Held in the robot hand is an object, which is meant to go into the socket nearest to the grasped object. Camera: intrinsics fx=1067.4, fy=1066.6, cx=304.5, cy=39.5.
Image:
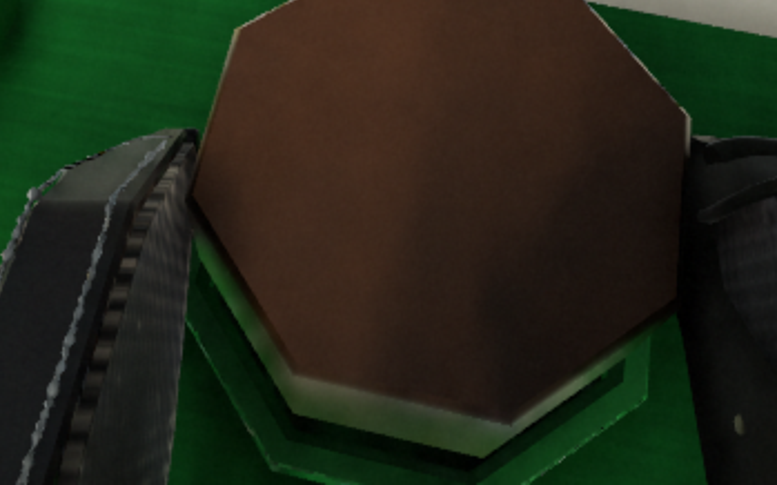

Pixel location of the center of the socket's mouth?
(419, 247)

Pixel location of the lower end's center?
(424, 223)

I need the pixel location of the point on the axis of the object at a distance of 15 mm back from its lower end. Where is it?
(440, 166)

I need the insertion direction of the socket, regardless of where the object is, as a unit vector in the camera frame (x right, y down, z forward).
[-0.01, 0.52, 0.86]

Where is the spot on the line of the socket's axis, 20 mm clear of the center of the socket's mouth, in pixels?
(439, 177)

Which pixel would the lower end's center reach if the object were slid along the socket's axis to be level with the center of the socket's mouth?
(413, 263)

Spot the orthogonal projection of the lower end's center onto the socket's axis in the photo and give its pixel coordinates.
(431, 205)

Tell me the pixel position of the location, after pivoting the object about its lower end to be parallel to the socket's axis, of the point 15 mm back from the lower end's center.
(441, 163)

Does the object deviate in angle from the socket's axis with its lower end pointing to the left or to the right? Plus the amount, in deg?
right, 0.1°

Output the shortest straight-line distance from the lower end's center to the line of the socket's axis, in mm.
2.1 mm
